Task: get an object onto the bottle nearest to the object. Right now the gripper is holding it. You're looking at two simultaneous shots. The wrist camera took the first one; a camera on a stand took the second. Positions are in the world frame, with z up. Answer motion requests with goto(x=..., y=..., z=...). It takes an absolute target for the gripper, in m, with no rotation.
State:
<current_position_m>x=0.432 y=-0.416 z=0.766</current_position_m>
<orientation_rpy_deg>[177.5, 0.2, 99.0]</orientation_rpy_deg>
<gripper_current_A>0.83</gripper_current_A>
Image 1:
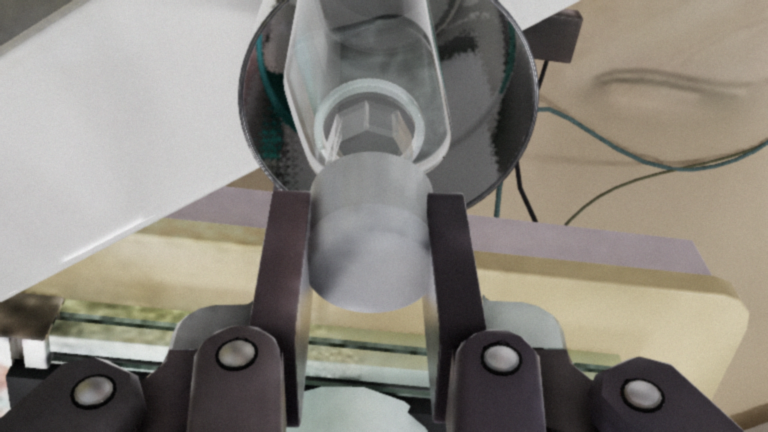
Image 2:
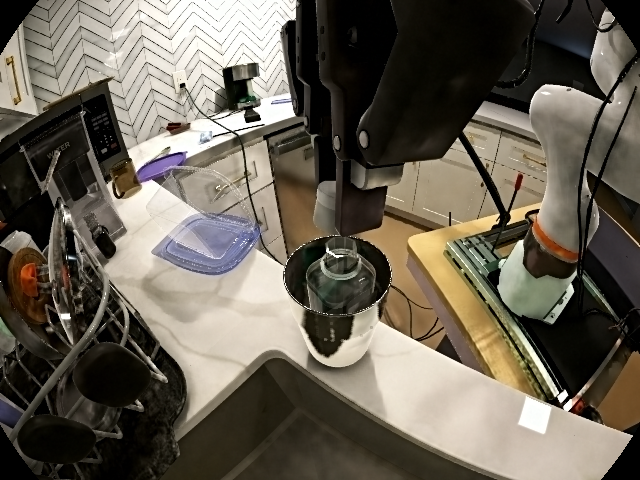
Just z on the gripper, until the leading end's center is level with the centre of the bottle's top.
goto(x=0.432, y=-0.416, z=0.749)
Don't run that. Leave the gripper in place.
goto(x=0.432, y=-0.416, z=0.766)
